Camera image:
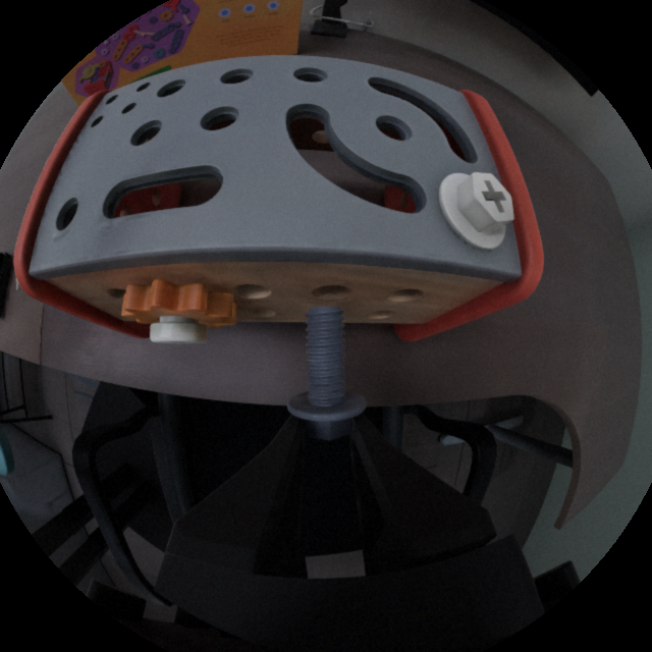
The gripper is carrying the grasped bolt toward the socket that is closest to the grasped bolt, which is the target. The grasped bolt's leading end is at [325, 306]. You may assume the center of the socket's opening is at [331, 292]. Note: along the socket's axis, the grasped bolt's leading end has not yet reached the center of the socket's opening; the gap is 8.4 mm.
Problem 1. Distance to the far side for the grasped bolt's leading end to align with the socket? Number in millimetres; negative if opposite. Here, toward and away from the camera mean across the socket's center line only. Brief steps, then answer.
Leading end at [325, 306], socket at [331, 292]
Gap along the axis ≈ 8.4 mm
Pushed straight in, it lands at [325, 287]
Its miss has a component of 5.4 px to the near side
Scale that way ≈ 0.85 px/mm
Offset = 5.4 / 0.85 = 6.4 mm
=> 6.4

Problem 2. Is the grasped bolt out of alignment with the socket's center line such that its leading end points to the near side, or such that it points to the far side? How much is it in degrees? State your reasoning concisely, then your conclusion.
If it were straight, the grasped bolt would be seen about 73° from end-on
It's seen about 87° from end-on
Its tail end leans 87 - 73 = 14° to the far side, so its leading end points to the near side
=> near side, 14°

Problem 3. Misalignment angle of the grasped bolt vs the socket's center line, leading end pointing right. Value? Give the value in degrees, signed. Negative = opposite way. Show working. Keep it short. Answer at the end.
Leading end at [325, 306]
50 mm back along its center line: [328, 425]
If it were straight, that would be at [328, 434]
The difference has a component of 0.9 px left
At about 2.48 px/mm, that's 0.9 / 2.48 = 0.4 mm
Its tail end leans asin(0.4 / 50) = 0° that way
=> 0

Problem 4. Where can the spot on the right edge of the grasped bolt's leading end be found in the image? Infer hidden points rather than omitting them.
[343, 306]

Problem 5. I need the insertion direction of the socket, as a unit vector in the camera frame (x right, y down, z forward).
[-0.02, -0.97, 0.22]

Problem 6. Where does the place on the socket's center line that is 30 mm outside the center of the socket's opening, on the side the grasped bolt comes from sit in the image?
[333, 362]

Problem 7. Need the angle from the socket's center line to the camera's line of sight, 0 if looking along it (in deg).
69°

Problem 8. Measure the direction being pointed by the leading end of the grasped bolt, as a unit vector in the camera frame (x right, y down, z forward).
[-0.02, -1.00, -0.03]

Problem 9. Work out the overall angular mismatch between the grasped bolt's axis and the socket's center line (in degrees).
15°
